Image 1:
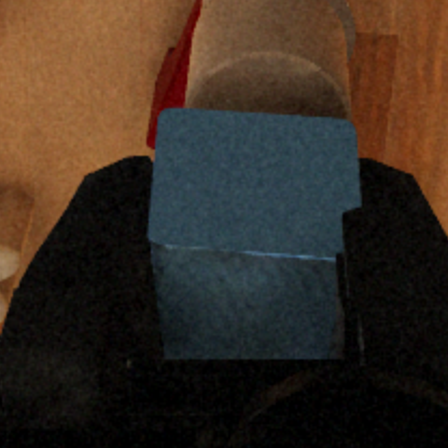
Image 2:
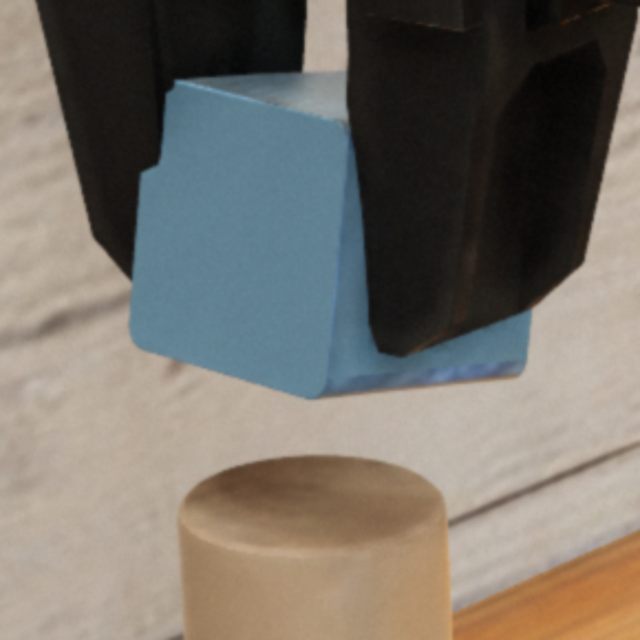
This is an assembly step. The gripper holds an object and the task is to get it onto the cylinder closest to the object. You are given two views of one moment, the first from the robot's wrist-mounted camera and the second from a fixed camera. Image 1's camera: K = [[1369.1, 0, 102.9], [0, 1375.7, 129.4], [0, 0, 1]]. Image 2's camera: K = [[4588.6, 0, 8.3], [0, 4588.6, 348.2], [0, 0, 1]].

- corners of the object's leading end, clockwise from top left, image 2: (127, 346), (327, 327), (524, 383), (322, 404)
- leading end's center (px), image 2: (325, 364)
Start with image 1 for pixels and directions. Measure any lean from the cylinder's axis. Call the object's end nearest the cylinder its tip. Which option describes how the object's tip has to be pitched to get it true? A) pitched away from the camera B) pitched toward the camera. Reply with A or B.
A
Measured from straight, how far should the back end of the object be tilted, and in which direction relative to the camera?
11°, toward the camera
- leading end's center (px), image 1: (248, 178)
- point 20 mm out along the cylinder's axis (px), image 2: (304, 321)
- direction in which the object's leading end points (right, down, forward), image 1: [0.08, -0.68, 0.72]
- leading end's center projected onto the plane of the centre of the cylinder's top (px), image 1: (250, 127)
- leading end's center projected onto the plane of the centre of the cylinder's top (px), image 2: (330, 504)
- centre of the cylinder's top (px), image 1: (266, 127)
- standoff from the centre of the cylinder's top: 16 mm
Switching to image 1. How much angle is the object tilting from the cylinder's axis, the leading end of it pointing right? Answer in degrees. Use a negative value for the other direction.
-1
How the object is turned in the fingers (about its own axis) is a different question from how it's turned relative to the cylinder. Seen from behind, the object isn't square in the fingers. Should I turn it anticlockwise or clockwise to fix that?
anticlockwise
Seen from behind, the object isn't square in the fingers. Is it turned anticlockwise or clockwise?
clockwise
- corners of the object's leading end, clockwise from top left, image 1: (159, 105), (354, 118), (330, 246), (152, 233)
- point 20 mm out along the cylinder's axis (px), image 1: (265, 194)
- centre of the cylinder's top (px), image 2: (310, 498)
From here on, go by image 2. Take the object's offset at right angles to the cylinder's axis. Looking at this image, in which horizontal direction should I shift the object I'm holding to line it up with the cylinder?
To the left.
